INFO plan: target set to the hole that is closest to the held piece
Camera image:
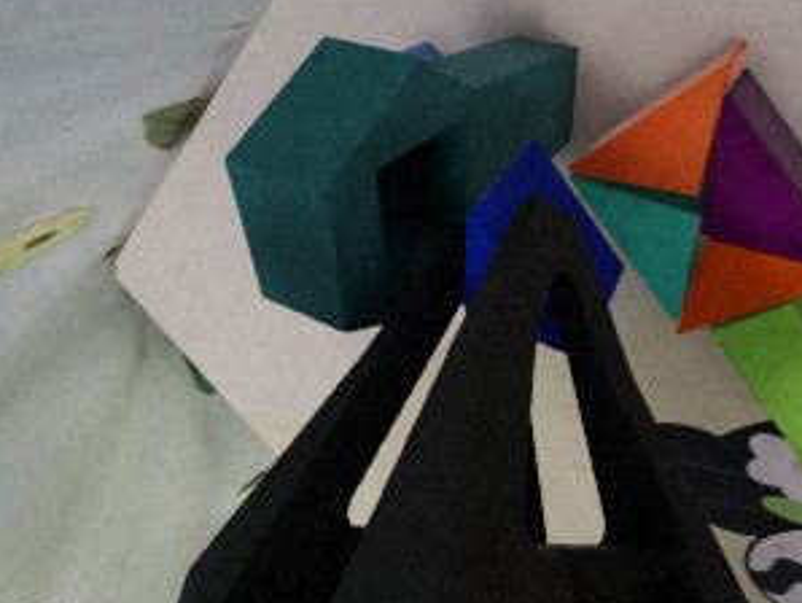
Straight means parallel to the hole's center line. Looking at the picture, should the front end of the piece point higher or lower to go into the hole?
lower

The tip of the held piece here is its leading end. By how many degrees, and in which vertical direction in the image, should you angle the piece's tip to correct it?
3.7° down

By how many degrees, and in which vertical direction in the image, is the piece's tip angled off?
3.7° up

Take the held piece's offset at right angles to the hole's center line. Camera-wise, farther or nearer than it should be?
Farther

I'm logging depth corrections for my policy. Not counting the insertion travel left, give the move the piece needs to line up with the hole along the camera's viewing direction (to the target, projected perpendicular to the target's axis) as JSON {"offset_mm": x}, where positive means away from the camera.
{"offset_mm": -2.3}

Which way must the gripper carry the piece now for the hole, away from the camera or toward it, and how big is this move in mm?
Toward the camera, 2.3 mm.

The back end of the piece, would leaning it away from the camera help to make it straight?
No
